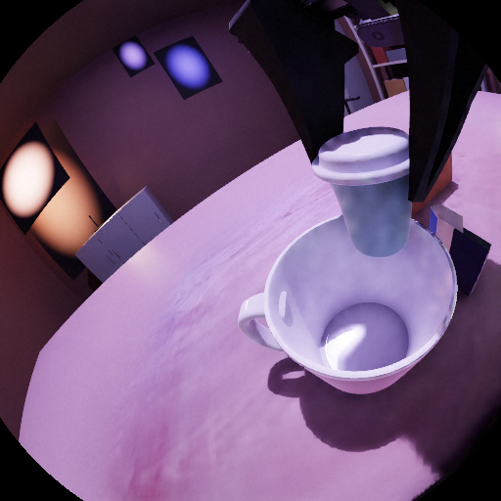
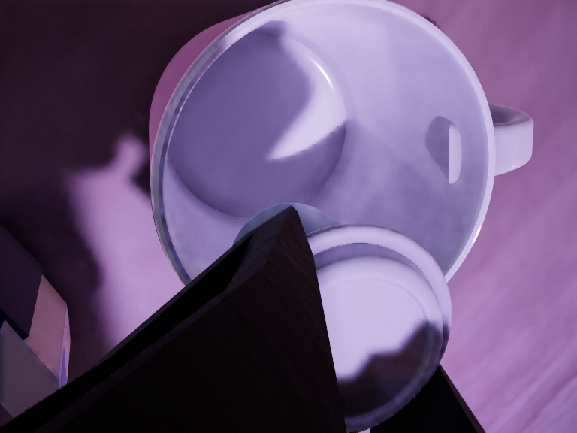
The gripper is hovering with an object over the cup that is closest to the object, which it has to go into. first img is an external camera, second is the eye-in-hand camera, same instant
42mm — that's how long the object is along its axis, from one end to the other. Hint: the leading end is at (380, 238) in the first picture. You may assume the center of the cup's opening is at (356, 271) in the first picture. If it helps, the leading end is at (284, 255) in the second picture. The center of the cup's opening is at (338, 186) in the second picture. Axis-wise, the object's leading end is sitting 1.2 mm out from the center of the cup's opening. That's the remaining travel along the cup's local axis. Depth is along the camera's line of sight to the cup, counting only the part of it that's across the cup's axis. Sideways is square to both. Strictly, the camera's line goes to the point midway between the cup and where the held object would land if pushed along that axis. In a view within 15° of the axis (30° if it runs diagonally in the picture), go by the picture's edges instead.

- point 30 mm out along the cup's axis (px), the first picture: (342, 204)
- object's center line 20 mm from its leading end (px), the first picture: (375, 196)
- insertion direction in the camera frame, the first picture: [0.46, 0.70, 0.55]
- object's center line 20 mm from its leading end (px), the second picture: (313, 294)
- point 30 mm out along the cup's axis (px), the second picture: (400, 230)
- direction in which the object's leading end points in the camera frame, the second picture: [-0.28, -0.30, 0.91]
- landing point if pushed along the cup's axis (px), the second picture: (282, 253)
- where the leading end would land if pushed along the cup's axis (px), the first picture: (380, 240)
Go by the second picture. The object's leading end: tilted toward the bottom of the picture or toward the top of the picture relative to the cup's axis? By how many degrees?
0 degrees
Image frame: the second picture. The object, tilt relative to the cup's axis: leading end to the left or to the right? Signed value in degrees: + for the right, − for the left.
0
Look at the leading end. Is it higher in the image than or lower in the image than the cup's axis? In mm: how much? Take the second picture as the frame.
lower, 14.2 mm
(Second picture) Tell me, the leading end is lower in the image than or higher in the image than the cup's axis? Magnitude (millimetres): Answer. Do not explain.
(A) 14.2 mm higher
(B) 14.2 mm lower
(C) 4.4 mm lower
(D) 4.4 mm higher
B
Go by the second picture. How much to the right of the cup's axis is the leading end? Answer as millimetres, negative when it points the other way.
-12.5
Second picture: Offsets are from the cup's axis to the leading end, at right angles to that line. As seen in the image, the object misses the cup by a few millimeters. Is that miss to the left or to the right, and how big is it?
To the left, 12.5 mm
